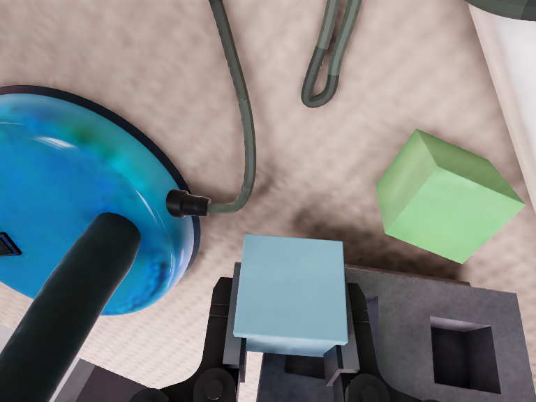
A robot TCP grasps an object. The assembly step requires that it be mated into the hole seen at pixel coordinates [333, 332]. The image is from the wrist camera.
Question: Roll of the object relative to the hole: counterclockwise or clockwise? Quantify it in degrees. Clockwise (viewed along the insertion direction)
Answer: counterclockwise, 5 degrees

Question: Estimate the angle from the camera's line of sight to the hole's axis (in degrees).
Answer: 13 degrees

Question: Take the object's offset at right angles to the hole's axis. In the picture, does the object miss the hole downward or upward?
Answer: It misses upward in the picture.

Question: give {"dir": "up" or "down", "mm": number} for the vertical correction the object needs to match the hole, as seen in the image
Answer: {"dir": "down", "mm": 8.2}

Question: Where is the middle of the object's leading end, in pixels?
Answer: (284,310)

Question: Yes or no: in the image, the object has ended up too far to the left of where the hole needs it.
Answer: Yes

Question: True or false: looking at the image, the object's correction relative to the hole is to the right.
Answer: True

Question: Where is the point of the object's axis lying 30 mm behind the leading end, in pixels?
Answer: (292,289)

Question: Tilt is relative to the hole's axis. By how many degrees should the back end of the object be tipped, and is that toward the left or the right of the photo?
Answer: 2°, toward the left.

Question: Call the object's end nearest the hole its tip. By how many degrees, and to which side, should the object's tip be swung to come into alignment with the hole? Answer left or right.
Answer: 2 degrees, right

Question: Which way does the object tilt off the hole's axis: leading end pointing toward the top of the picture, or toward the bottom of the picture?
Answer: down

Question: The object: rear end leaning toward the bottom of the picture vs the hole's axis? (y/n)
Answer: no

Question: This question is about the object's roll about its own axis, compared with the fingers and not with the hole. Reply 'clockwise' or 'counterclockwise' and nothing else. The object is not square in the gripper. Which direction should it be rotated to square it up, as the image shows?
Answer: counterclockwise

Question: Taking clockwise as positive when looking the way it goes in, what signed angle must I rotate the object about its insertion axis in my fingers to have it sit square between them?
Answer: -2°

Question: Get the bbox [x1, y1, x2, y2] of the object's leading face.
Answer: [238, 267, 326, 357]

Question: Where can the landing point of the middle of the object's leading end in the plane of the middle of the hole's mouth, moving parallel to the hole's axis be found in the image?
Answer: (283,311)

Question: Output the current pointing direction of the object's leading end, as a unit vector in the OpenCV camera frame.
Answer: [-0.05, 0.51, 0.86]
